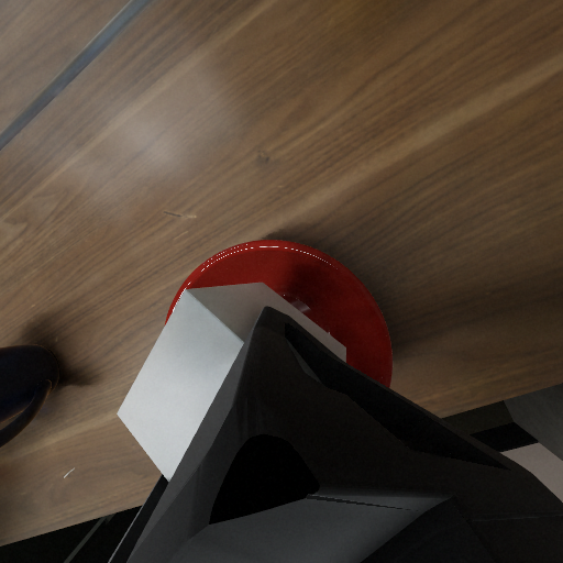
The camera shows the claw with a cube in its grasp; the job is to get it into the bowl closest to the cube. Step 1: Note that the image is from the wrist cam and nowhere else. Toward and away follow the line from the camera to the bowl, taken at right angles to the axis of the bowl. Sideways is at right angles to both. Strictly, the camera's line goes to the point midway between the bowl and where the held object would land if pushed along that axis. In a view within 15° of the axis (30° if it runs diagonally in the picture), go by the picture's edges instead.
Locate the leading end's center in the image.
[273, 351]
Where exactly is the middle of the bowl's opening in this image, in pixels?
[266, 359]
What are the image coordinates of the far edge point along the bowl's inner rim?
[221, 442]
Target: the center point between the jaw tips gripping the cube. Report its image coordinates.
[242, 365]
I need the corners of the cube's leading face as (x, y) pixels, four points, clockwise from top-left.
[262, 281], [346, 347], [284, 421], [215, 354]
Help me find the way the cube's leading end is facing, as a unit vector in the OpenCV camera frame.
[0.32, -0.04, 0.95]
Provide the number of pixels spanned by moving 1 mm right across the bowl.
1.4
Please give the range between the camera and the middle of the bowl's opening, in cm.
14.9 cm
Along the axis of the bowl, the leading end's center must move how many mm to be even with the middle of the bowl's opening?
7 mm
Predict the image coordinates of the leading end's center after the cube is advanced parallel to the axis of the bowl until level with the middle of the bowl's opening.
[275, 347]
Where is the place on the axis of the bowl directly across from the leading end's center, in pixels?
[264, 364]
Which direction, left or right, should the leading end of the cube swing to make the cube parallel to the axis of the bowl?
left
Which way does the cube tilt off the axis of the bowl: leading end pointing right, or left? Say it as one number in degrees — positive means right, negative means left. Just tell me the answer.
8
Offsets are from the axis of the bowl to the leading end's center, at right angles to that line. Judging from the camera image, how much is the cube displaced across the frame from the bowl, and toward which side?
1 mm toward the right
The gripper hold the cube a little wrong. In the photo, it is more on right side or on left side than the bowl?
Right side
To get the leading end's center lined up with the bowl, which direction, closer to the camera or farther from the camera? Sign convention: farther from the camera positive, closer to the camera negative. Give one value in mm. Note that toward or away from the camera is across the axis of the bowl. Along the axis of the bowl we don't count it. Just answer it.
11
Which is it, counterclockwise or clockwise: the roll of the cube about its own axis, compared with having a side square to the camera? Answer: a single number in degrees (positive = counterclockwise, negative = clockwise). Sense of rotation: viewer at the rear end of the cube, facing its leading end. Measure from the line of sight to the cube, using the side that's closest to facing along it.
7
